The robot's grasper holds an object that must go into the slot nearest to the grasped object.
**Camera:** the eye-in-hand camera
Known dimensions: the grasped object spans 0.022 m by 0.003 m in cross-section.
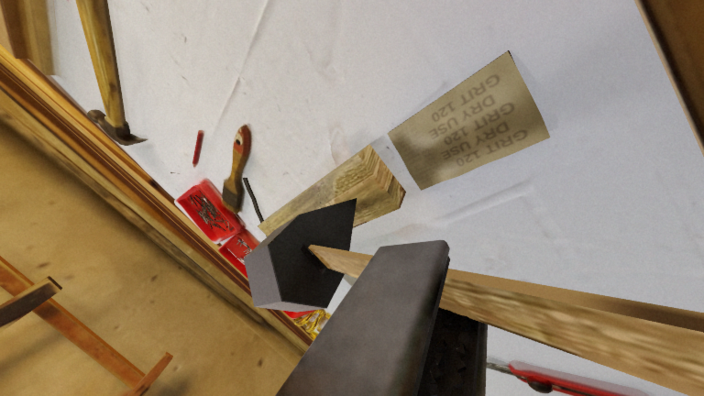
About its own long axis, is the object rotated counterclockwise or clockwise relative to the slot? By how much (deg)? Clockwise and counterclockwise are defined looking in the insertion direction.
4° counterclockwise

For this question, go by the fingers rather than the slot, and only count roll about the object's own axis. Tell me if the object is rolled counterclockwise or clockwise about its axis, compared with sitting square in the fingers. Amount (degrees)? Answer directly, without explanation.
8° counterclockwise

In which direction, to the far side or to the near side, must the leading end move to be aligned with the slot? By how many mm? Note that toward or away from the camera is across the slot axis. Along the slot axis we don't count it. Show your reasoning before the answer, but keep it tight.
Leading end at (319, 256), slot at (312, 259)
Gap along the axis ≈ 6.1 mm
Pushed straight in, it lands at (314, 258)
Its miss has a component of 2.0 px to the far side
Scale that way ≈ 1.13 px/mm
Offset = 2.0 / 1.13 = 1.8 mm
Final answer: 1.8 mm to the near side

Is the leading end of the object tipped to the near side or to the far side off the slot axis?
Far side

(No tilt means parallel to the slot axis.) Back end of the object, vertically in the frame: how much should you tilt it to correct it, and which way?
15°, up

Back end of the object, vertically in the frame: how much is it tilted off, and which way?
15°, down
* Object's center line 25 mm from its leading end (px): (336, 261)
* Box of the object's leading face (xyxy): [308, 244, 330, 268]
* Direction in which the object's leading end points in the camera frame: [-0.55, 0.12, 0.83]
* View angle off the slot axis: 37°
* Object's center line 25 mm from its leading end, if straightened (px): (343, 247)
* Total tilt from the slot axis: 22°
